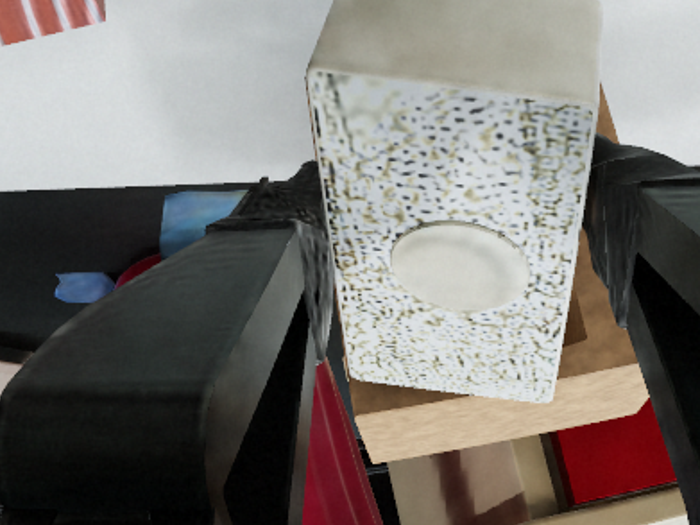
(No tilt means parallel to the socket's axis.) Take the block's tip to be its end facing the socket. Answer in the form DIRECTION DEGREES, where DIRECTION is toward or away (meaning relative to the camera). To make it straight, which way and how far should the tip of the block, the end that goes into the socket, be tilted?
away 16

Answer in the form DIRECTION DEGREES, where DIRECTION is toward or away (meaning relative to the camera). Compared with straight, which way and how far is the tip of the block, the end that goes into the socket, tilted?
toward 16

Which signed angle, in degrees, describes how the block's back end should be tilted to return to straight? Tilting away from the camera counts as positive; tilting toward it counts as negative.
-16°

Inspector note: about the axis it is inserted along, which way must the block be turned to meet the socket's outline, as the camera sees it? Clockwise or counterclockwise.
counterclockwise

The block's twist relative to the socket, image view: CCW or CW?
CW

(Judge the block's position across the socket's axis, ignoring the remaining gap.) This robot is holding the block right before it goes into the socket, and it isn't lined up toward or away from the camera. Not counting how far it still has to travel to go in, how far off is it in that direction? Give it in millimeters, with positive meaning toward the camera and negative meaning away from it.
+11.5 mm

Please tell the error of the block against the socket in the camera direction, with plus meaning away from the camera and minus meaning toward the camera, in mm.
-11.5 mm

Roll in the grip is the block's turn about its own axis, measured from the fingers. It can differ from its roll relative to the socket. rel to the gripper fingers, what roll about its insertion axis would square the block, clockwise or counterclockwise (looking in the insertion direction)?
counterclockwise

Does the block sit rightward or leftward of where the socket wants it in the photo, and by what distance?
Leftward, 4.3 mm

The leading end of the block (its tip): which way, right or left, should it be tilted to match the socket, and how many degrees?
Left, 2°
